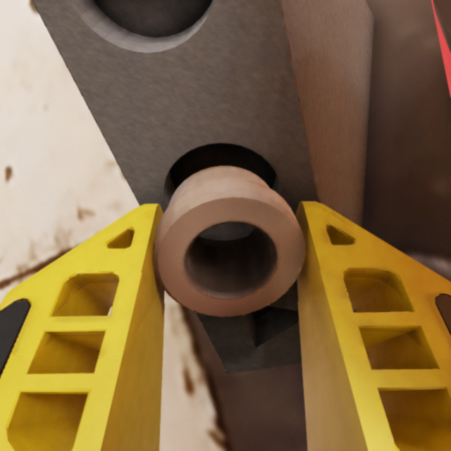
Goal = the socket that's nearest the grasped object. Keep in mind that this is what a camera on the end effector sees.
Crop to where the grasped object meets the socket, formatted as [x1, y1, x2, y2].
[40, 90, 300, 350]
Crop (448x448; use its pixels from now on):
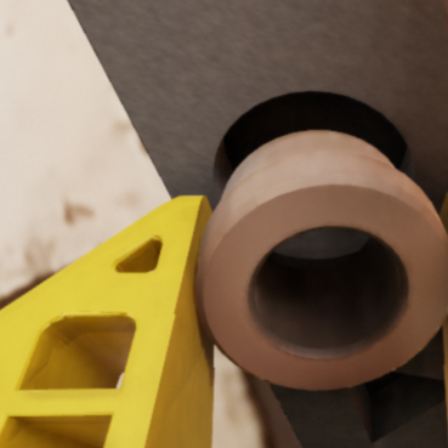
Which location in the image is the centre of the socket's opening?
(313, 182)
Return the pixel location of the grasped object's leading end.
(313, 215)
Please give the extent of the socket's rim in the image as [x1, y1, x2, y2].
[213, 91, 413, 258]
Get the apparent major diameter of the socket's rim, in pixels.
201
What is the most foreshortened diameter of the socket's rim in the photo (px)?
167
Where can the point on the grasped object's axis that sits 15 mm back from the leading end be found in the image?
(323, 267)
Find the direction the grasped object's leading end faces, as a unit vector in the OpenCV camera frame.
[-0.10, -0.50, 0.86]
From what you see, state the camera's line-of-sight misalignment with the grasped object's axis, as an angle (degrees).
29
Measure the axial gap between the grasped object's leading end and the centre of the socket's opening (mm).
6
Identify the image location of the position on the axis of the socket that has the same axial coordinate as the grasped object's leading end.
(312, 205)
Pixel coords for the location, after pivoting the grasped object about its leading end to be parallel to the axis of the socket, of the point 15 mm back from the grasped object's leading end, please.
(311, 278)
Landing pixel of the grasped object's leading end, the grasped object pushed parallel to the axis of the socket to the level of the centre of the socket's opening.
(314, 191)
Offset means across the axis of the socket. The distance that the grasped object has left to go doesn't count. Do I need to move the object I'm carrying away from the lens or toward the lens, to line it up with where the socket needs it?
I need to move it toward the lens.
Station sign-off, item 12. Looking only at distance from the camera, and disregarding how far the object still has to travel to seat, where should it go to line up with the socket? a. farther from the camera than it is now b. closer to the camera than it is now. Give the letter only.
b
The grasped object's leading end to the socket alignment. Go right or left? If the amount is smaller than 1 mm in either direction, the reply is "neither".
neither
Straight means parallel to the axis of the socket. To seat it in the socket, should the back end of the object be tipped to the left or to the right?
left
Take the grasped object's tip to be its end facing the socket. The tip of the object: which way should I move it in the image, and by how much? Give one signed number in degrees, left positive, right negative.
-6°
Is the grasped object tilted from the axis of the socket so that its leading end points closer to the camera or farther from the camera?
Farther
